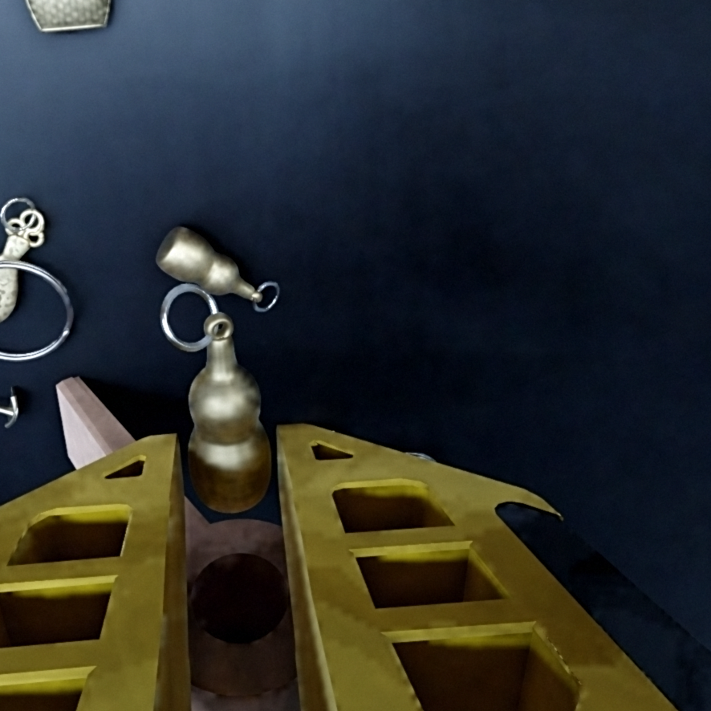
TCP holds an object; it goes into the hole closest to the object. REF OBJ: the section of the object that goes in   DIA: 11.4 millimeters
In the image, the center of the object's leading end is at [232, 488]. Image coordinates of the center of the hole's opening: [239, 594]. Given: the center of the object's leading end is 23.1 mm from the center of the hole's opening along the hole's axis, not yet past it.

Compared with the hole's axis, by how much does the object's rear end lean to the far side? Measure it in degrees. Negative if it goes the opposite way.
1

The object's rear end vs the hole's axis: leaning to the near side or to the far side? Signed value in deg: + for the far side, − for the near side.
1

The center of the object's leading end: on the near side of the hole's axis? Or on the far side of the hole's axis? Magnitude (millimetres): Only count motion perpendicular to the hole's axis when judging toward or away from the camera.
2.6 mm to the near side

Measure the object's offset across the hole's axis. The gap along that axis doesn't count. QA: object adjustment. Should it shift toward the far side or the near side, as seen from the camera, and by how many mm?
Far side, 2.6 mm

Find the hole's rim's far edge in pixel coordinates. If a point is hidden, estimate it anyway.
[236, 553]

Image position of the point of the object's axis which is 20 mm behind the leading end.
[221, 363]

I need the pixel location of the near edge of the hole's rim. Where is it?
[243, 642]

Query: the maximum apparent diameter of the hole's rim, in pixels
98

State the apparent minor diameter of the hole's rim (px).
89

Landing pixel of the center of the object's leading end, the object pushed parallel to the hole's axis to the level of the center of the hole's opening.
[241, 610]

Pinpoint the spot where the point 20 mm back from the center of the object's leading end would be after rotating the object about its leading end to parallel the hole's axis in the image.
[223, 364]
